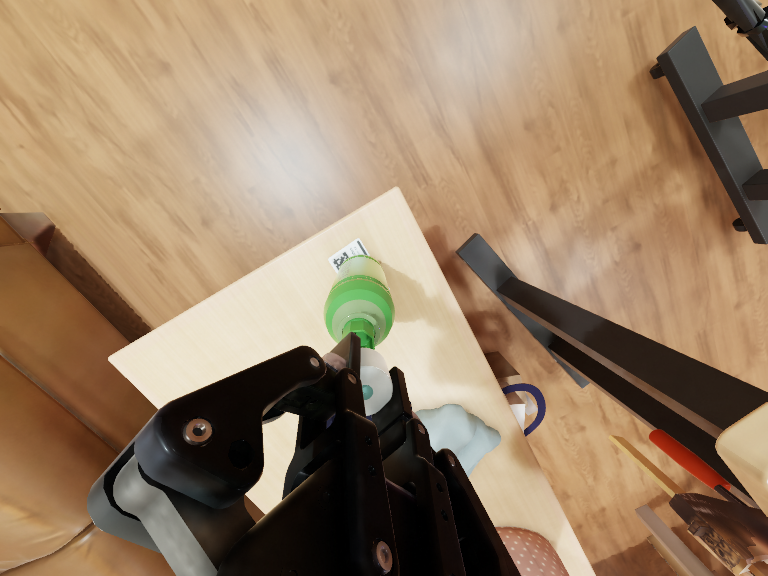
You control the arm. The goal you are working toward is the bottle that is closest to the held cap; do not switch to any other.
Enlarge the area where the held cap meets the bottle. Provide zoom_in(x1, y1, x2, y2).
zoom_in(320, 300, 440, 420)
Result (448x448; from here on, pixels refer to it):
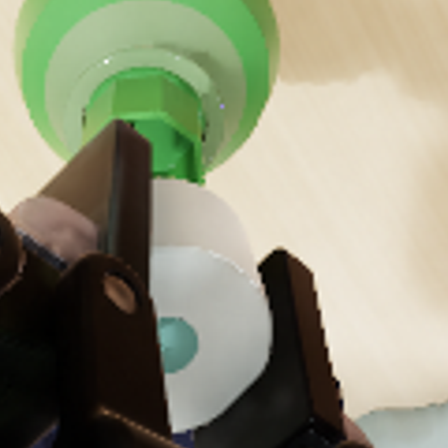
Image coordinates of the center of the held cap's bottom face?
(155, 262)
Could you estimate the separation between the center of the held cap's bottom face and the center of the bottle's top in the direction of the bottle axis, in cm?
3.53 cm
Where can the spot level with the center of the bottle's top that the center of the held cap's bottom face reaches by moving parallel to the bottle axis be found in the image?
(157, 156)
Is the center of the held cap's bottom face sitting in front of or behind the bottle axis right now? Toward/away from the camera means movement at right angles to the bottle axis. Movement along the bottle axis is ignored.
in front
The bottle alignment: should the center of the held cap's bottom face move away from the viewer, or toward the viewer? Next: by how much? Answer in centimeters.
away, 0.25 cm
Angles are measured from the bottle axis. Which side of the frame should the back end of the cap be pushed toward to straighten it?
Left
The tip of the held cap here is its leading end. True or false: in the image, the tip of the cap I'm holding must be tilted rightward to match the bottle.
True
